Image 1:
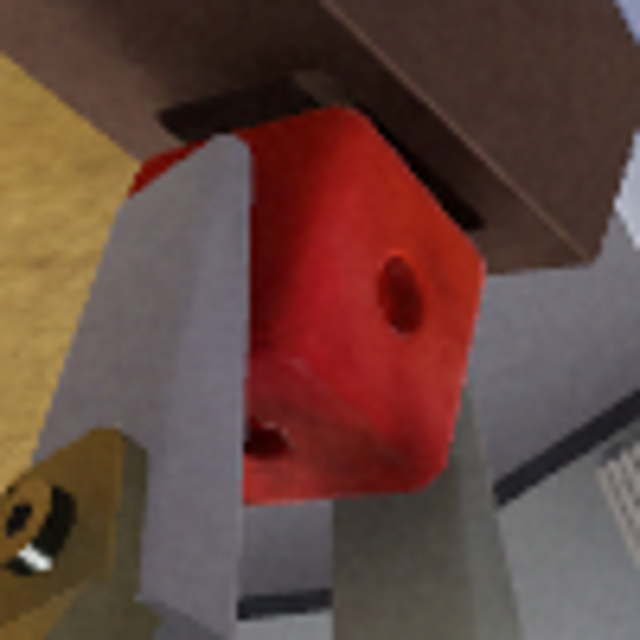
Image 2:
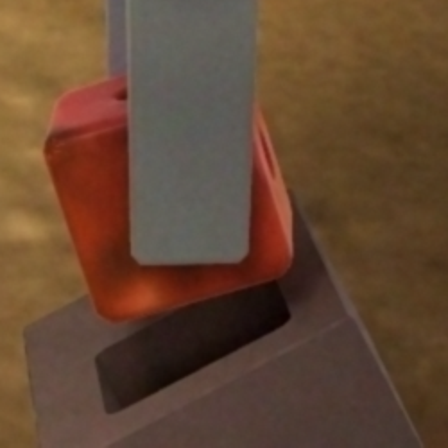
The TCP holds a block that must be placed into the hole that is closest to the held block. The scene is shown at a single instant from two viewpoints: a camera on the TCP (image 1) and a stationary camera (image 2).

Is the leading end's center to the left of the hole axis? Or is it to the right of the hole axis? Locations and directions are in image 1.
Right
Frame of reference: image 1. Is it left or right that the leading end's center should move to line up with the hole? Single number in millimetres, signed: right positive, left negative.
-1.7
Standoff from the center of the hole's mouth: 8.2 mm
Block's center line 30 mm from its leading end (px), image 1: [257, 410]
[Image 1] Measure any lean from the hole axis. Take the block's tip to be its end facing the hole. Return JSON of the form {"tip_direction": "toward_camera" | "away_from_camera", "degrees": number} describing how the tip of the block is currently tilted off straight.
{"tip_direction": "away_from_camera", "degrees": 9}
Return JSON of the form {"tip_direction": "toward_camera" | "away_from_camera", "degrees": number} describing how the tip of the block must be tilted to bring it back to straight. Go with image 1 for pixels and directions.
{"tip_direction": "toward_camera", "degrees": 9}
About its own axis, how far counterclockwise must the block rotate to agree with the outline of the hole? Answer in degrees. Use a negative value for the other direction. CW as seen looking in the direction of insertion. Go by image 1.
+7
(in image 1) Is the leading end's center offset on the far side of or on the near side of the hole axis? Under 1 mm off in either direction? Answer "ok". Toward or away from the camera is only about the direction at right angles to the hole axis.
Near side
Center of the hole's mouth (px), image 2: [190, 338]
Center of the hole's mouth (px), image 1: [317, 170]
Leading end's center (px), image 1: [317, 205]
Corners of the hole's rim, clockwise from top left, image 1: [145, 113], [322, 66], [493, 228], [313, 252]
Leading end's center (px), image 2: [200, 275]
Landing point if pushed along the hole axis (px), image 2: [222, 315]
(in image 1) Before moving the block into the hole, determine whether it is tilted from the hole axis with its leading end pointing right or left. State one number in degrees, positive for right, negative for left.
-5
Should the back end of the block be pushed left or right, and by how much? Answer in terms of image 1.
Left, 5°
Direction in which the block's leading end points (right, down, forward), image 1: [0.22, -0.82, 0.53]
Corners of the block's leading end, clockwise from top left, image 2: [112, 272], [294, 220], [294, 277], [102, 332]
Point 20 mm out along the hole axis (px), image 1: [263, 299]
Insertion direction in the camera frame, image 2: [0.46, 0.85, 0.23]
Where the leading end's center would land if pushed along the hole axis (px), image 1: [339, 152]
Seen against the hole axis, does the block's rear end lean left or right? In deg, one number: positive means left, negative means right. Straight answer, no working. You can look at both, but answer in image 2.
-10
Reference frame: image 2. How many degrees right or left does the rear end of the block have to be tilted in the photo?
10° left.
